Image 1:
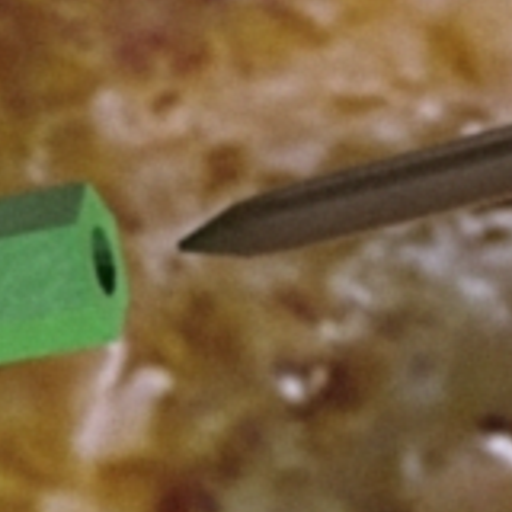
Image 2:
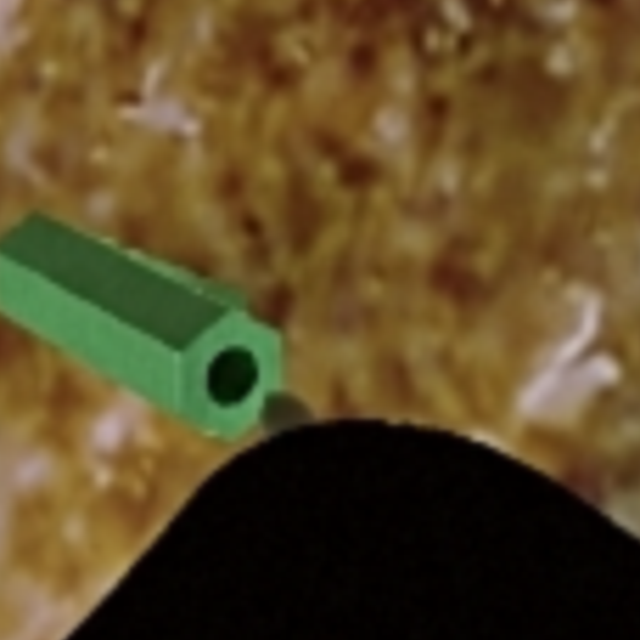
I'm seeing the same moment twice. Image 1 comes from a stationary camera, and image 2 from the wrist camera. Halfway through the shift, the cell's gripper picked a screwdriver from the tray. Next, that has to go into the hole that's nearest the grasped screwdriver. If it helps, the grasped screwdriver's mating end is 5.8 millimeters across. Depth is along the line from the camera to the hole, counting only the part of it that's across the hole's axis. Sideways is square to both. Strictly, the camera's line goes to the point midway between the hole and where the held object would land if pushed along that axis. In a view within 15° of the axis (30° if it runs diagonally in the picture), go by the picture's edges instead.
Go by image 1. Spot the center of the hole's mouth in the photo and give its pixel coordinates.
[103, 260]
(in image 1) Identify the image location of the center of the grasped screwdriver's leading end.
[180, 246]
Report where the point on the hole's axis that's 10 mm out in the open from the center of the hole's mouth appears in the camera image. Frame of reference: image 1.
[211, 240]
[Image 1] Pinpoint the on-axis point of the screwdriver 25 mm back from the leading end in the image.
[421, 184]
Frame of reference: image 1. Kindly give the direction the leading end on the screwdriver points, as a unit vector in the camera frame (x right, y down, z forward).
[-0.79, 0.18, 0.59]
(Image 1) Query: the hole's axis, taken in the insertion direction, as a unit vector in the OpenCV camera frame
[-0.95, 0.17, 0.26]
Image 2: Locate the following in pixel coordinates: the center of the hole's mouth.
[232, 376]
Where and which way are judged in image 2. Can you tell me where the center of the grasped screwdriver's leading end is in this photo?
[269, 397]
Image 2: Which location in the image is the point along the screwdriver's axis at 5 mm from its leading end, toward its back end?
[279, 411]
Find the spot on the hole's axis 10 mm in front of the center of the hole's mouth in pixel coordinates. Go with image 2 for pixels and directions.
[284, 405]
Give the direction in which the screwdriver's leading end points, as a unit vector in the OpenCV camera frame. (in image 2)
[-0.11, -0.10, 0.99]
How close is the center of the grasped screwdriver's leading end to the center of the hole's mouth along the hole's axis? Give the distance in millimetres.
7 mm
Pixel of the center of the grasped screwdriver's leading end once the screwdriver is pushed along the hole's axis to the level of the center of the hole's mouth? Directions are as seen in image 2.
[232, 377]
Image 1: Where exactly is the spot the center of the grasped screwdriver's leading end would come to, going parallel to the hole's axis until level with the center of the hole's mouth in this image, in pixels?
[103, 261]
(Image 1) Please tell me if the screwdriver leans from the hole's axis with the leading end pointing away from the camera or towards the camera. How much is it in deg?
Away, 21°
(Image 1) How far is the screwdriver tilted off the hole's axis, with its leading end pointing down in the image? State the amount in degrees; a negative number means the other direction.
3
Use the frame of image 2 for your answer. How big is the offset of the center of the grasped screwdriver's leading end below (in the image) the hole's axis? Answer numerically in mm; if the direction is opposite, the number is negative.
0
